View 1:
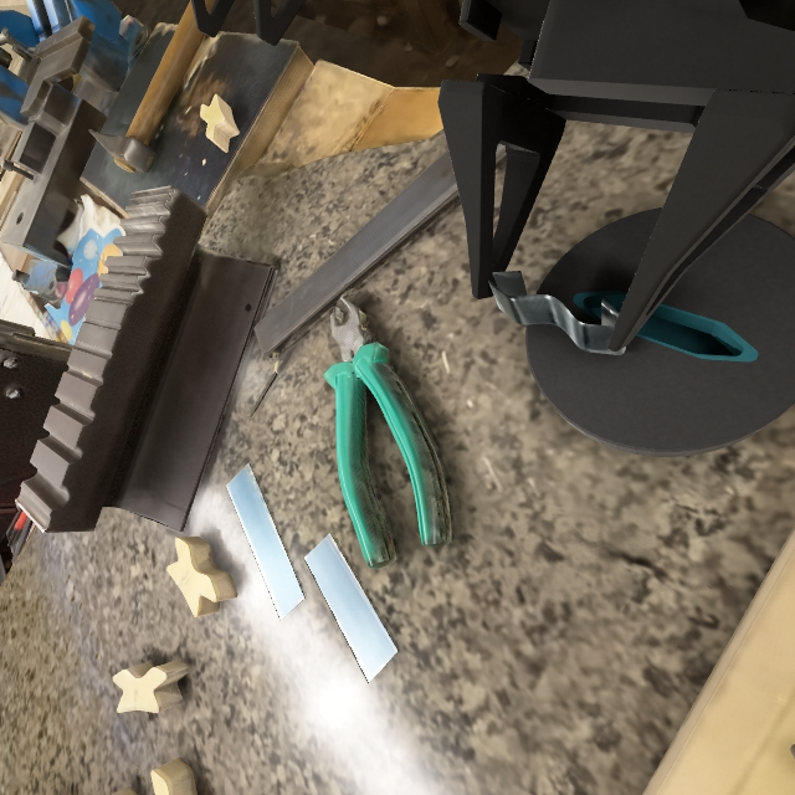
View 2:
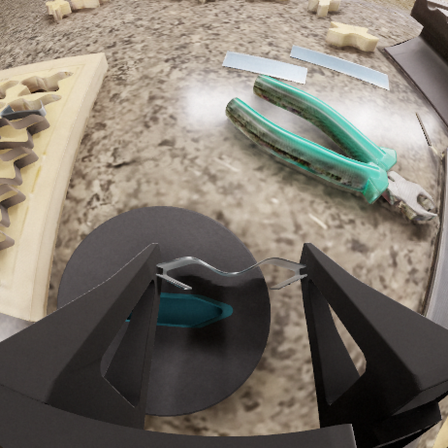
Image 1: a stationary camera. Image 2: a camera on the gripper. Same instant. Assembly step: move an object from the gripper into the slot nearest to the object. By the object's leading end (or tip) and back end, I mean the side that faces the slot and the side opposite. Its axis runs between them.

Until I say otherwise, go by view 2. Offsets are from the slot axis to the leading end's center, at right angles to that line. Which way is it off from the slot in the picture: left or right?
Right
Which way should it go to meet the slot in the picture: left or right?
Left
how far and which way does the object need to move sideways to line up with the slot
34.6 mm left
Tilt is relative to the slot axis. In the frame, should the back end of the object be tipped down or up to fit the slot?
up
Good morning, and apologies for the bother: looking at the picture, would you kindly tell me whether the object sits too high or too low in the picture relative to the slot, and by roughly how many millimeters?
Too high, by 16.1 mm
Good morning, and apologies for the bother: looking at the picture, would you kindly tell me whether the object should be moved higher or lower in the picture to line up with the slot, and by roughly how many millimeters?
Lower, by 16.1 mm
